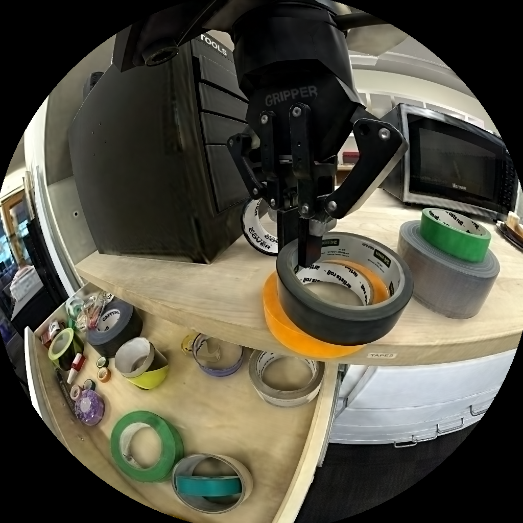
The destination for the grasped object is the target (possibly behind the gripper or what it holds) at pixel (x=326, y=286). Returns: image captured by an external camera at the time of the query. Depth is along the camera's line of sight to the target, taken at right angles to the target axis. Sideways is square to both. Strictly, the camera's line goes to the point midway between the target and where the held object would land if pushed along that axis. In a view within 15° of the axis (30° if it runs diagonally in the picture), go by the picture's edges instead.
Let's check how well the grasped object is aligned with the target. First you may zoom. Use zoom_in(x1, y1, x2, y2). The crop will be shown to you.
zoom_in(190, 190, 440, 440)
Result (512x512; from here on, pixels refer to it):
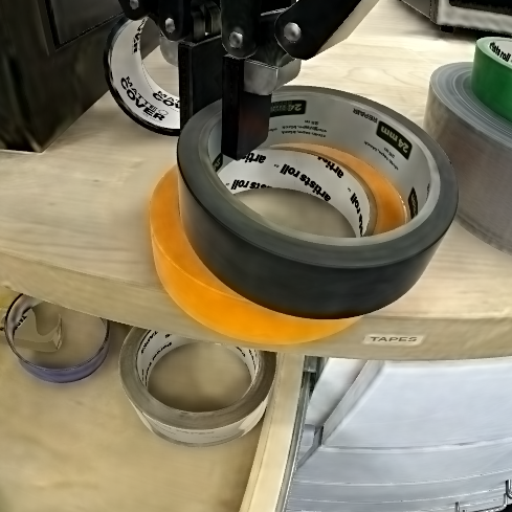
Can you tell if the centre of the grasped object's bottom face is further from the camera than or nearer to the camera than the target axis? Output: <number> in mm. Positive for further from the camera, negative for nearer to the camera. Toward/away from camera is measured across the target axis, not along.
-14
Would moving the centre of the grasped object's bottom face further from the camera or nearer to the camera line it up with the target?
further
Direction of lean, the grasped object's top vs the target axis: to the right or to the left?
right
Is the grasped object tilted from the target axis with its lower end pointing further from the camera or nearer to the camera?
further
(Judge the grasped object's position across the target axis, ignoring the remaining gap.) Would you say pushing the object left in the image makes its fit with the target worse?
No
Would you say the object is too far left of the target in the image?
No
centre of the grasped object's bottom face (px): (311, 204)
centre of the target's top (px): (279, 197)
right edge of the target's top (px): (405, 208)
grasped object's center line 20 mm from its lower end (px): (321, 158)
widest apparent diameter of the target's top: 259 px
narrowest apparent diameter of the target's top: 170 px
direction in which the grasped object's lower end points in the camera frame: [0.09, 0.83, 0.56]
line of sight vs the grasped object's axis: 49°
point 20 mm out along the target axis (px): (282, 154)
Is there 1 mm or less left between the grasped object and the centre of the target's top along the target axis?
no
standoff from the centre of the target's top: 9 mm
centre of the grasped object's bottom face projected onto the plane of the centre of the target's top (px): (308, 223)
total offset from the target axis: 19 mm
